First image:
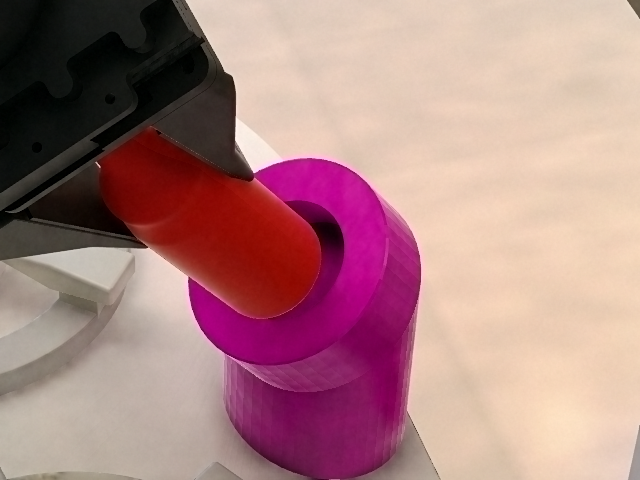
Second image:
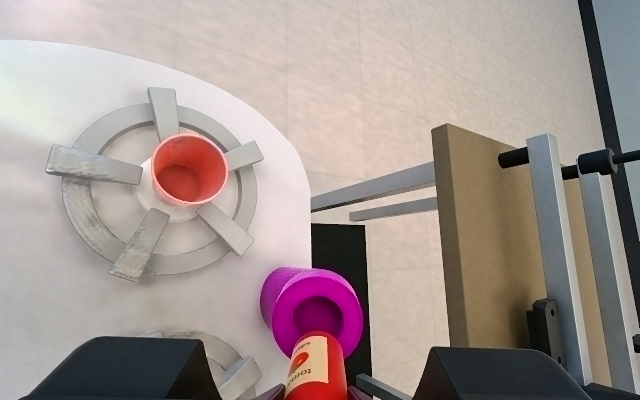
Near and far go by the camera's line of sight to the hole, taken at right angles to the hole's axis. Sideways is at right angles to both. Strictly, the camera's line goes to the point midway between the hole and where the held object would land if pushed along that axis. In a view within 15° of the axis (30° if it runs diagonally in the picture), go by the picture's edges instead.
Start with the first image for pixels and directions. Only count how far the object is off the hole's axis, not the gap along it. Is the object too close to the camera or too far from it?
Too close
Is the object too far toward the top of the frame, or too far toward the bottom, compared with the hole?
Too far toward the bottom
